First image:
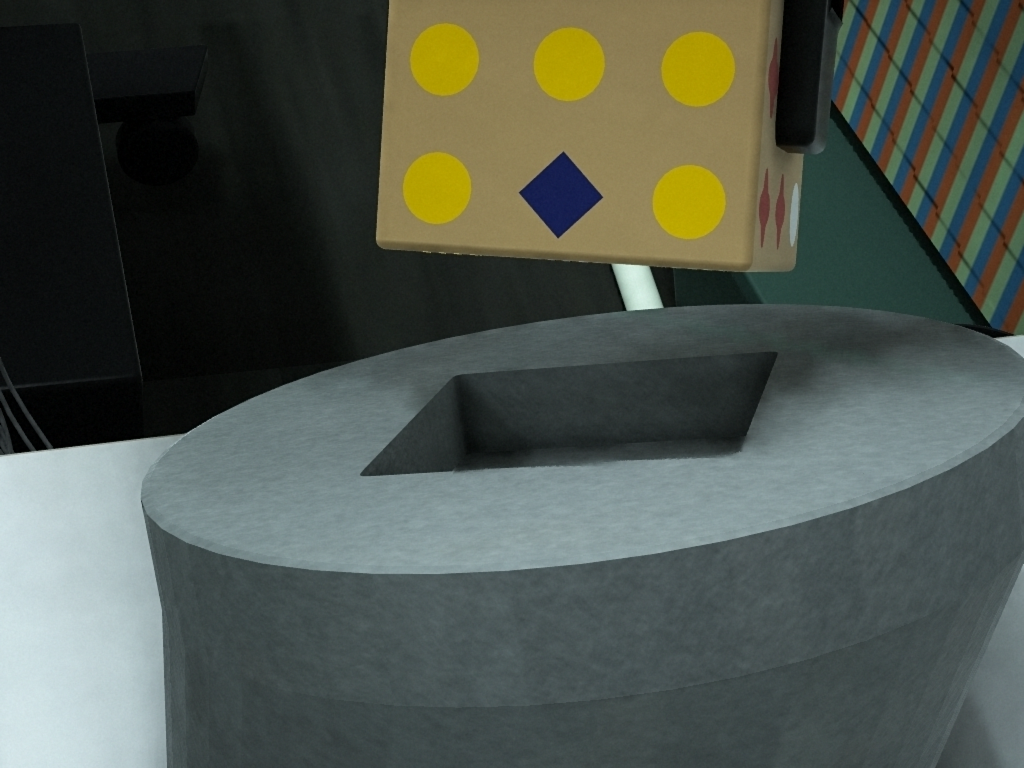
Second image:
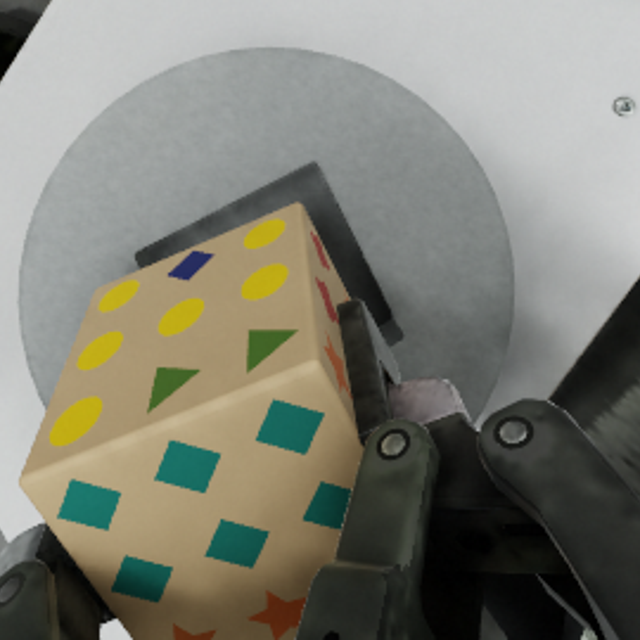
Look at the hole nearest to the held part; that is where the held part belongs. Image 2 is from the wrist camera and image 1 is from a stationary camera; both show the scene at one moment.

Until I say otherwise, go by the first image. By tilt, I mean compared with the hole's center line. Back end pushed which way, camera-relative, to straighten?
Toward the camera.

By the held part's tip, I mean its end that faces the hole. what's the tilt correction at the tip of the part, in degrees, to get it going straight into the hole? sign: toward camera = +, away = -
-10°

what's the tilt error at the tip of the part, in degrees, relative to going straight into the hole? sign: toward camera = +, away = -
+10°

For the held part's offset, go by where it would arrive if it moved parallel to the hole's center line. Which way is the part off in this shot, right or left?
It's off to the right.

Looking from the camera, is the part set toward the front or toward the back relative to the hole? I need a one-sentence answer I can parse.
It is set toward the front.

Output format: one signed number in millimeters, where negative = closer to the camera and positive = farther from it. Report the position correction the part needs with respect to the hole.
4.9

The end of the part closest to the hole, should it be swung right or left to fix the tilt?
It should be swung right.
